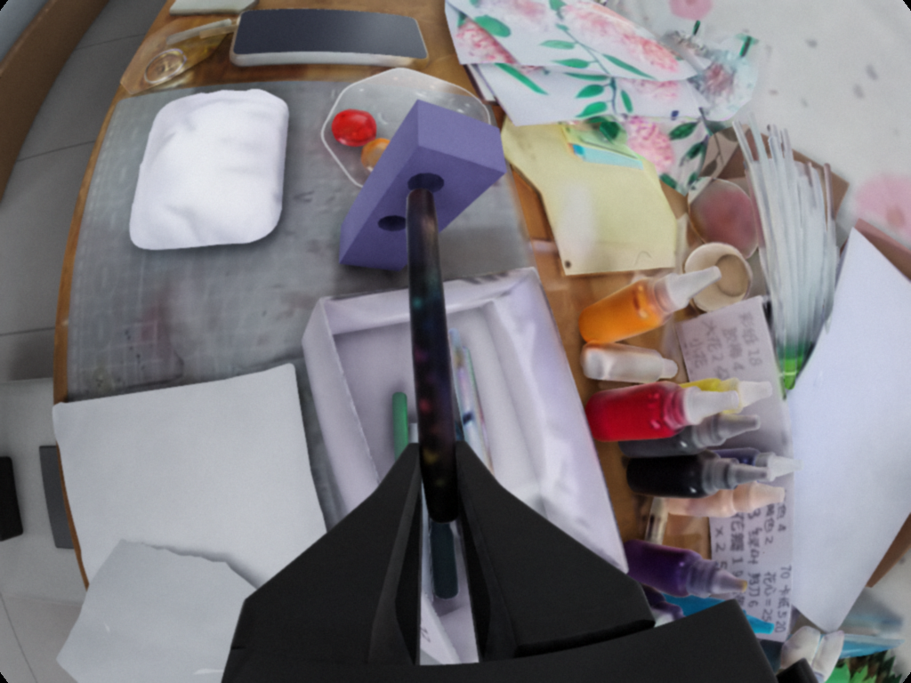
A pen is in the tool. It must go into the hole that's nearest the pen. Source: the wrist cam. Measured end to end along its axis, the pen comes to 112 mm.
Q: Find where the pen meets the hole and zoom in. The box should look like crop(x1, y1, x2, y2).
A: crop(330, 120, 510, 300)
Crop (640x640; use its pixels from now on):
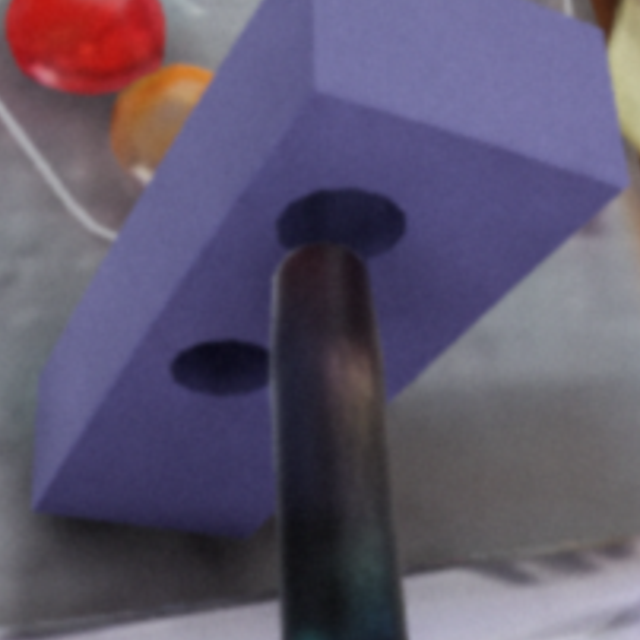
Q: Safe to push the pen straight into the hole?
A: Not yet. Shift the pen 2.2 mm right and 4.4 mm to the far side. Then guide it straight in.
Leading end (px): (320, 257)
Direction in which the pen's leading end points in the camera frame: [-0.09, -0.97, 0.22]
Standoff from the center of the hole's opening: 6.9 mm
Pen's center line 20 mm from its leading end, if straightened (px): (326, 427)
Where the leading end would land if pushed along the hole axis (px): (319, 204)
